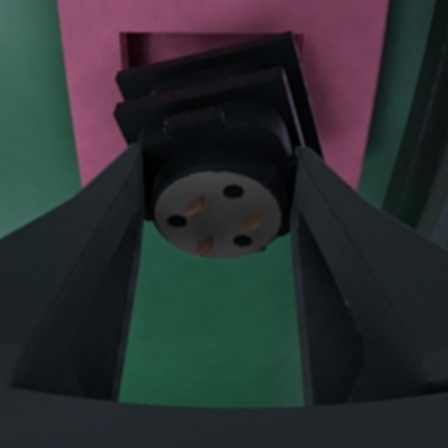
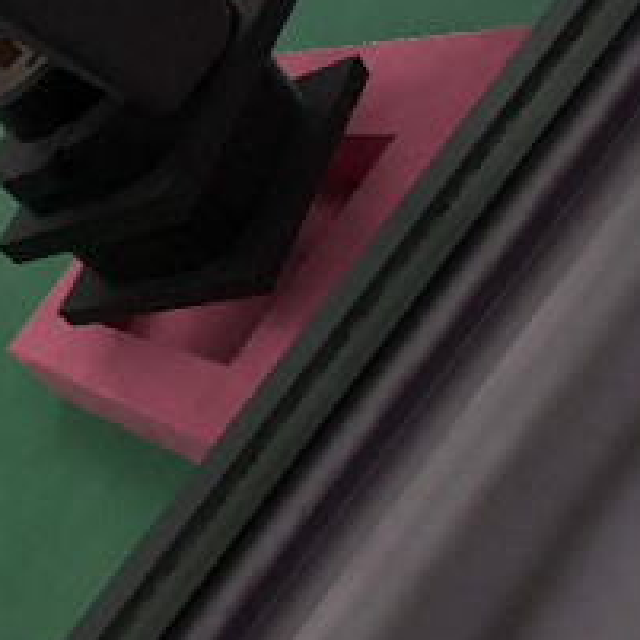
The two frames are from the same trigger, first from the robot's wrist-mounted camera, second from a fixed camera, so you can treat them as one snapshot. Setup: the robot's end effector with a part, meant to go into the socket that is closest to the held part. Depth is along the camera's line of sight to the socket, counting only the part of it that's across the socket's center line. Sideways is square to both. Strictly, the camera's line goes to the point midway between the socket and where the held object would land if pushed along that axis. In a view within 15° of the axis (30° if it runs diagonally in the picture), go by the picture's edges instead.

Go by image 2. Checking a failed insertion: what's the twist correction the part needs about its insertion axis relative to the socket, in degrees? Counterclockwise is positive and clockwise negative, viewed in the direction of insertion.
-17.0°
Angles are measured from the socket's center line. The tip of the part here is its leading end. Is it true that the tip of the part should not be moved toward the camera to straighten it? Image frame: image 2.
Yes
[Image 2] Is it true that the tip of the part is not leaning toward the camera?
No
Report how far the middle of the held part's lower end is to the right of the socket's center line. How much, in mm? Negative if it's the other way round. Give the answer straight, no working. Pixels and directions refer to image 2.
+2
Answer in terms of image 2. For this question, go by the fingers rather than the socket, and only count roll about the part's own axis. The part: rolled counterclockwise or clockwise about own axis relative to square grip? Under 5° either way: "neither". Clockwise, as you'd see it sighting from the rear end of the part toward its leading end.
counterclockwise
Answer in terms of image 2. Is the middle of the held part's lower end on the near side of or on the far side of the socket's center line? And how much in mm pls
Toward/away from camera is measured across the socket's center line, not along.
3 mm to the near side
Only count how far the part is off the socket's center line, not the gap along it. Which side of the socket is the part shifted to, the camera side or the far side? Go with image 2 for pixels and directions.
The camera side, 3 mm.
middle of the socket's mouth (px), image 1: (210, 105)
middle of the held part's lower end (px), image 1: (225, 118)
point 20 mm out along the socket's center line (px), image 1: (208, 152)
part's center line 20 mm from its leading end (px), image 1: (221, 170)
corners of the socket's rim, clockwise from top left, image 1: (118, 31), (304, 33), (291, 167), (129, 164)
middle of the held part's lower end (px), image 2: (211, 209)
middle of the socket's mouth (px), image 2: (218, 234)
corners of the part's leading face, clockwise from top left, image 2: (168, 147), (372, 73), (272, 295), (71, 327)
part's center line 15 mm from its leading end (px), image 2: (150, 137)
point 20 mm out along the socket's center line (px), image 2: (143, 143)
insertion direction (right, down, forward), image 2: [0.59, 0.51, 0.62]
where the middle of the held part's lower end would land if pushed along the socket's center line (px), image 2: (233, 236)
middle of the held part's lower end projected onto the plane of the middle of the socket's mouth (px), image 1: (225, 105)
